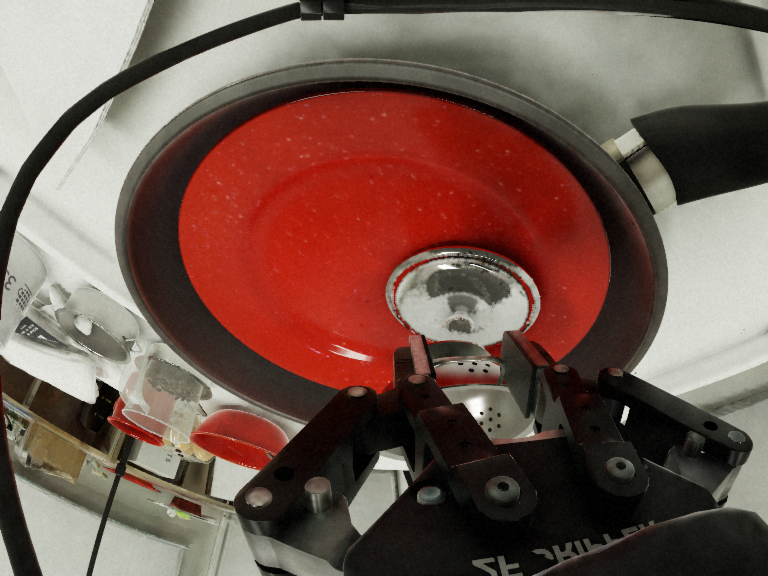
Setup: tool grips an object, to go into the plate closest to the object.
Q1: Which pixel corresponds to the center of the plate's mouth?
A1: [384, 305]
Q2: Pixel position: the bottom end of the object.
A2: [444, 368]
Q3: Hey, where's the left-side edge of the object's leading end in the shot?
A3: [395, 369]
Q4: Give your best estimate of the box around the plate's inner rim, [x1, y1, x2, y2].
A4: [183, 98, 603, 397]
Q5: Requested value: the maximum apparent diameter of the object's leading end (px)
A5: 96
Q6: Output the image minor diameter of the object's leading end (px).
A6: 50
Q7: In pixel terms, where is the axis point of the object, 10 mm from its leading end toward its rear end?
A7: [446, 383]
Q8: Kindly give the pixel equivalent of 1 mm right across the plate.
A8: 1.7
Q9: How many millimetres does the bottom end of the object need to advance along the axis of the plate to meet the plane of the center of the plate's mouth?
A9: 26.7 mm
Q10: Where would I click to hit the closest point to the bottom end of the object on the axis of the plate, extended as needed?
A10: [378, 343]
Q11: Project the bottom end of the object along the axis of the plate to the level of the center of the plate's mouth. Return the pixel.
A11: [446, 330]
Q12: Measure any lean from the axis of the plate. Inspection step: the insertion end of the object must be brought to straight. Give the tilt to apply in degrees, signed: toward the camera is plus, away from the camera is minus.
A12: 3°
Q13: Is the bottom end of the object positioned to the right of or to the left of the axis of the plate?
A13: right
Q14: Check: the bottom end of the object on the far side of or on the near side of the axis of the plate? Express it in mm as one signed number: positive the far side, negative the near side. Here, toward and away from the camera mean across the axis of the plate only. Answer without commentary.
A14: 19.7
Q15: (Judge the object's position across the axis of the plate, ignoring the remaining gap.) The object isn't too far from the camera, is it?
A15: Yes, it is.
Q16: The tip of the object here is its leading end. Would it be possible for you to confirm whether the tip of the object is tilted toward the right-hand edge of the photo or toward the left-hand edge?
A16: It is tilted toward the left-hand edge.
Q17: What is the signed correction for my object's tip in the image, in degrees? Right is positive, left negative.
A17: 9°
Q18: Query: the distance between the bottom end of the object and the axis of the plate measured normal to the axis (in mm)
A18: 43.3
